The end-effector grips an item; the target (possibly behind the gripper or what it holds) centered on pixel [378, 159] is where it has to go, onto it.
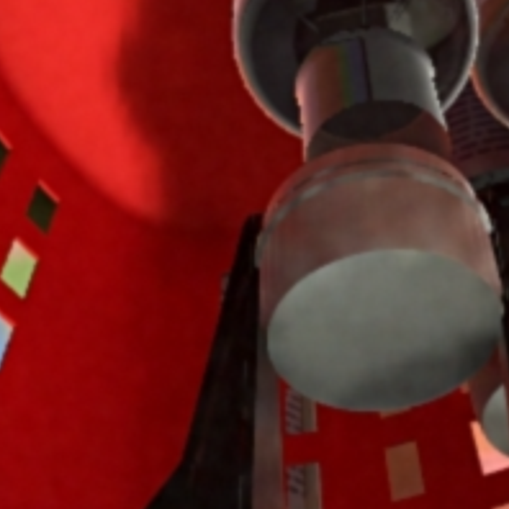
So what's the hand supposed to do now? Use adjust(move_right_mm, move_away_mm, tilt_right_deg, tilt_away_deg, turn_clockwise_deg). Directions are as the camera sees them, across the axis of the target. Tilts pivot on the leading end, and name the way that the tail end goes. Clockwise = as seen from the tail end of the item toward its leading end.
adjust(2.3, 0.5, 1, 0, 0)
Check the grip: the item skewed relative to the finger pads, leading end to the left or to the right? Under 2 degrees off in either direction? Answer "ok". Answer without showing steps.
Left
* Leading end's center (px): (371, 225)
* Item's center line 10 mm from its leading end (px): (379, 289)
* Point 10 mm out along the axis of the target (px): (387, 212)
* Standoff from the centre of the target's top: 1.22 cm
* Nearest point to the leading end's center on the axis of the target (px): (389, 225)
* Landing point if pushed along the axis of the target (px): (361, 159)
